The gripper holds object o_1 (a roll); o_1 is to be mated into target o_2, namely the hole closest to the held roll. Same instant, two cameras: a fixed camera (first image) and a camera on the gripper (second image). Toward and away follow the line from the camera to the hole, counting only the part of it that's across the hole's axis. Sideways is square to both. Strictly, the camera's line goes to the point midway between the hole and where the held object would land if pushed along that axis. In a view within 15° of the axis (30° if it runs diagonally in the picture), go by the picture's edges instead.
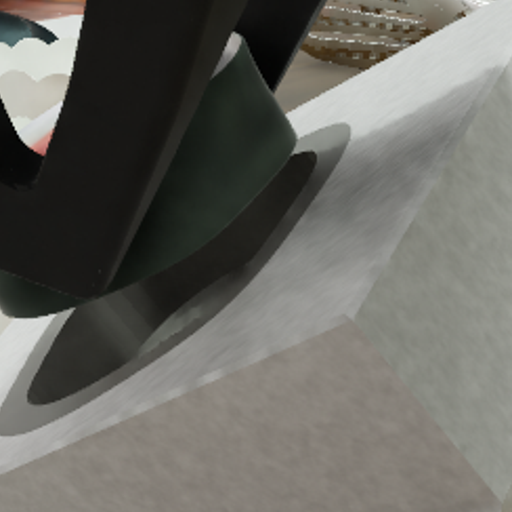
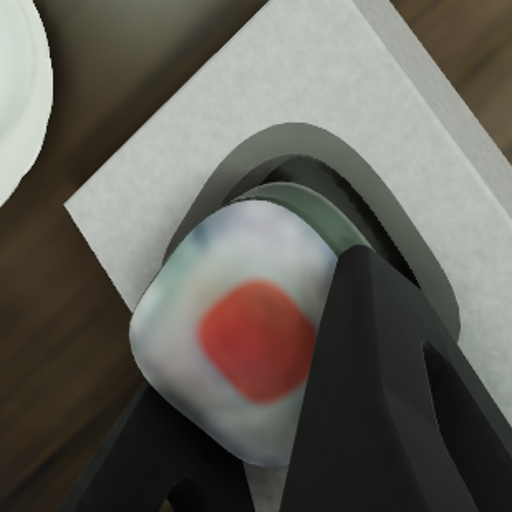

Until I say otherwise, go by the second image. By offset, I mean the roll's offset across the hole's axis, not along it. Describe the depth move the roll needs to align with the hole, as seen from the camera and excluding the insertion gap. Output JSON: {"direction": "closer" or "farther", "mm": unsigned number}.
{"direction": "farther", "mm": 0.9}
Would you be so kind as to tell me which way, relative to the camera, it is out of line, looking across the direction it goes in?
Toward the camera
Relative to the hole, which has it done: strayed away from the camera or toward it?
toward
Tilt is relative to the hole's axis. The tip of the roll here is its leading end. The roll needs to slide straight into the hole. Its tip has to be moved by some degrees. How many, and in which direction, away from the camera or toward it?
6 degrees, toward the camera.
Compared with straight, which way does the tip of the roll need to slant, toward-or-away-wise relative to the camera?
Toward the camera
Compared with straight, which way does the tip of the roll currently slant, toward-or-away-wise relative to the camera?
Away from the camera
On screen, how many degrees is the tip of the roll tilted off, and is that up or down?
8°, up
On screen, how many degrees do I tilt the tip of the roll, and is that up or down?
8°, down
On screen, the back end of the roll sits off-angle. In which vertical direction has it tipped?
Down
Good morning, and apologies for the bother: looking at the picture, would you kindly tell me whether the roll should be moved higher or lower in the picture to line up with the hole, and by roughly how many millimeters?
Higher, by 1.8 mm
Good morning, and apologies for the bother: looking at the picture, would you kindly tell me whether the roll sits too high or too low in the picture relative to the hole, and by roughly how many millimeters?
Too low, by 1.8 mm
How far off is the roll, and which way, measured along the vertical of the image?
1.8 mm toward the bottom
